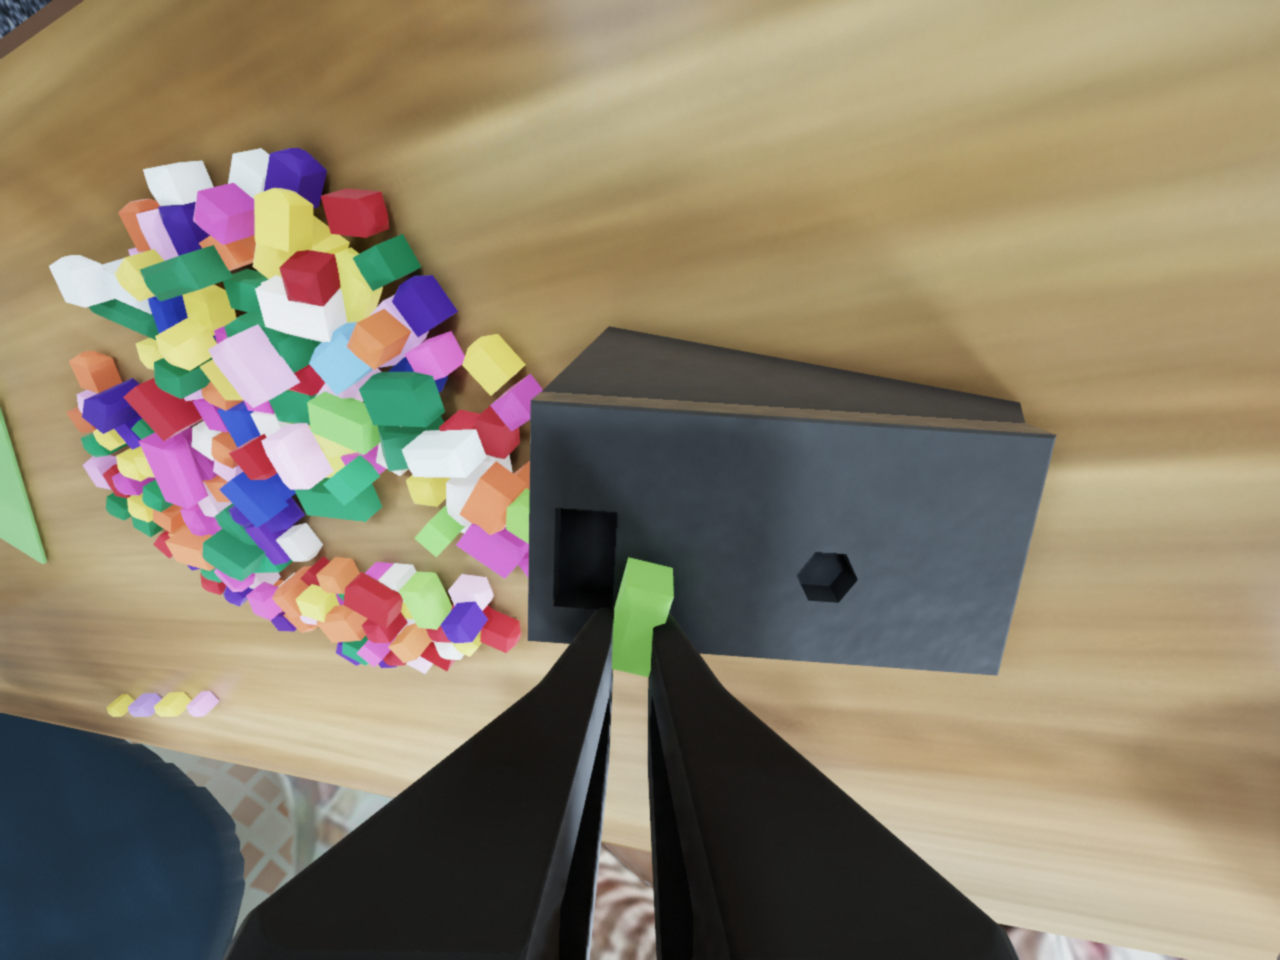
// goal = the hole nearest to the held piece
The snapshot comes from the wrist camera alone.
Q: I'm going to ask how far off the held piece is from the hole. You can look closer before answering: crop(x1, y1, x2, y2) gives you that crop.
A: crop(510, 420, 800, 710)
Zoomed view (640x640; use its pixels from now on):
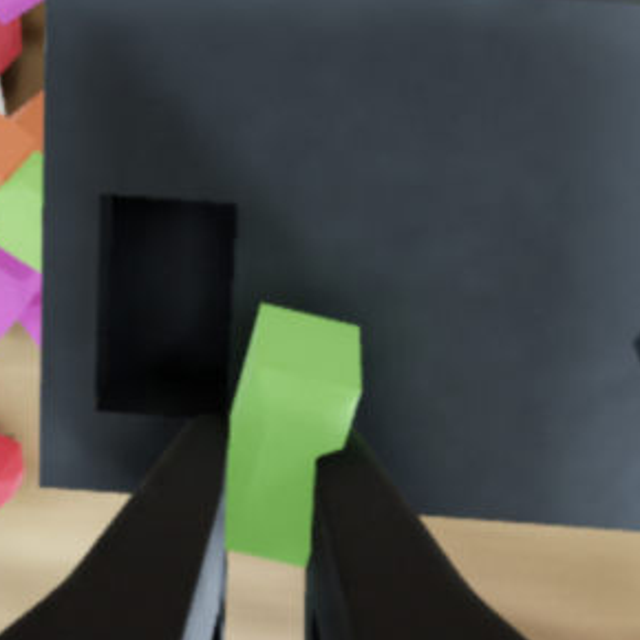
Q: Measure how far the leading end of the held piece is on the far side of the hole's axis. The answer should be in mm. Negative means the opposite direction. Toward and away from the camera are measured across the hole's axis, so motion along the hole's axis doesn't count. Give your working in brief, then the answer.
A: Leading end at x=285, y=400, hole at x=164, y=309
Gap along the axis ≈ 2.8 mm
Pushed straight in, it lands at x=286, y=385
Its miss has a component of 51.2 px farther from the camera
Scale that way ≈ 11.21 px/mm
Offset = 51.2 / 11.21 = 4.6 mm
So: 4.6
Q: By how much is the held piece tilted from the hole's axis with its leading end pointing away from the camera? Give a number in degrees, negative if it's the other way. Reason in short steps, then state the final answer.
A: If it were straight, the held piece would be seen about 27° from end-on
It's seen about 32° from end-on
Its rear end leans 32 - 27 = 5° farther from the camera, so its leading end points closer to the camera
So: -5
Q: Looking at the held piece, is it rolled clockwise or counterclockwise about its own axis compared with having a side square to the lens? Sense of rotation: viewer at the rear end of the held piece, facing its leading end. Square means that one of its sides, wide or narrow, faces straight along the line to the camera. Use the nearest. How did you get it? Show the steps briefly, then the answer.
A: Across its leading end, its midline runs from x=237, y=389 to x=333, y=412
Square to the camera, that would run from x=236, y=397 to x=334, y=404
So it's rolled about 11° clockwise
So: Clockwise
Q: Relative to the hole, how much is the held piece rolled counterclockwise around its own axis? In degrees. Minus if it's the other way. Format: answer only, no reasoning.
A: -11
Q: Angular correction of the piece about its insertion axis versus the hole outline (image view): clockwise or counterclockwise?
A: counterclockwise
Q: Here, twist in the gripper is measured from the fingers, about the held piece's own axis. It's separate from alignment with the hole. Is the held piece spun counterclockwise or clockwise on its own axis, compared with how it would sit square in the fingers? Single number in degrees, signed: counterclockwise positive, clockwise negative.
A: -12
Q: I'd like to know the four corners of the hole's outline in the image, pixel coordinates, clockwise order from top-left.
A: x=100, y=194, x=236, y=203, x=225, y=420, x=94, y=410
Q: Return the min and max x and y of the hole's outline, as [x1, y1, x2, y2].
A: [94, 194, 236, 420]
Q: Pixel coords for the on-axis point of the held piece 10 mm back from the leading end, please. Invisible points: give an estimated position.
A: x=280, y=473
